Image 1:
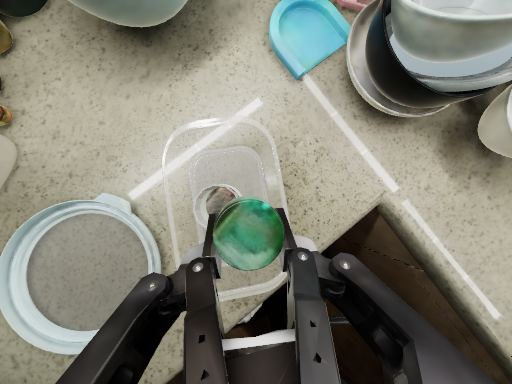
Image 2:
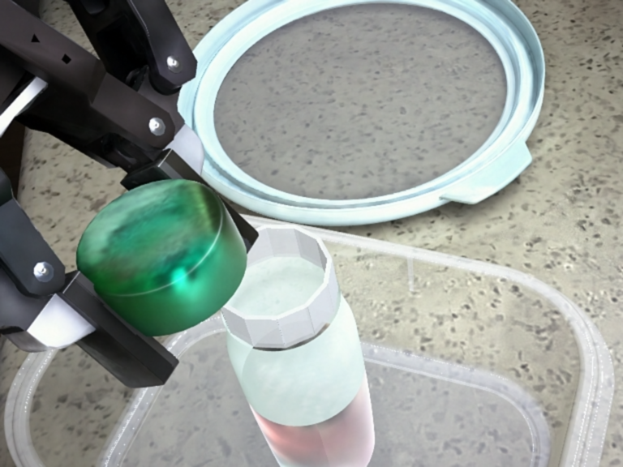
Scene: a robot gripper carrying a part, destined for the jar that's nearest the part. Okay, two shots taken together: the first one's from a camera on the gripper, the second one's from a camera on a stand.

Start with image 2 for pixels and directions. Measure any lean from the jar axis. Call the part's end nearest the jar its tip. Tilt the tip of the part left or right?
Left

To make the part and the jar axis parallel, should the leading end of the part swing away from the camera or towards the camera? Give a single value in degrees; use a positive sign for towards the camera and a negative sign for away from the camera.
-5

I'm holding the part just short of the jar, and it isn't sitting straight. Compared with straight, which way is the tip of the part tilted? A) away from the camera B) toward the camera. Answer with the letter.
B

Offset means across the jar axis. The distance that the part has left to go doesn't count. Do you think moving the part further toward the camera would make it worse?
Yes

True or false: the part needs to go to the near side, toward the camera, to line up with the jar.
False

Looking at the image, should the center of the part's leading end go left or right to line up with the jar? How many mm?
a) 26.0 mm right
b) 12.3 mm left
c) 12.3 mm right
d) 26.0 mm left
a
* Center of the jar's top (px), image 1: [216, 207]
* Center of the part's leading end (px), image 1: [248, 227]
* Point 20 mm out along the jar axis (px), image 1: [211, 208]
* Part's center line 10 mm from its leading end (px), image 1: [248, 231]
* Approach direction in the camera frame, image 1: [-0.06, 0.05, 1.00]
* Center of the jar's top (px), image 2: [271, 270]
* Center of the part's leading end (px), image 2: [174, 275]
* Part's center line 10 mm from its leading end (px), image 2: [160, 251]
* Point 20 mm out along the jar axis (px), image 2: [257, 225]
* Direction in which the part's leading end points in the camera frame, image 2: [0.27, 0.66, 0.70]
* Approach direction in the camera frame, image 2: [0.15, 0.65, 0.75]
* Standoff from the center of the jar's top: 19.0 mm
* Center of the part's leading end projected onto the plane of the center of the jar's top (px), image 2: [191, 316]
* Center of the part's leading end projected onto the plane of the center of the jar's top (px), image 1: [247, 223]
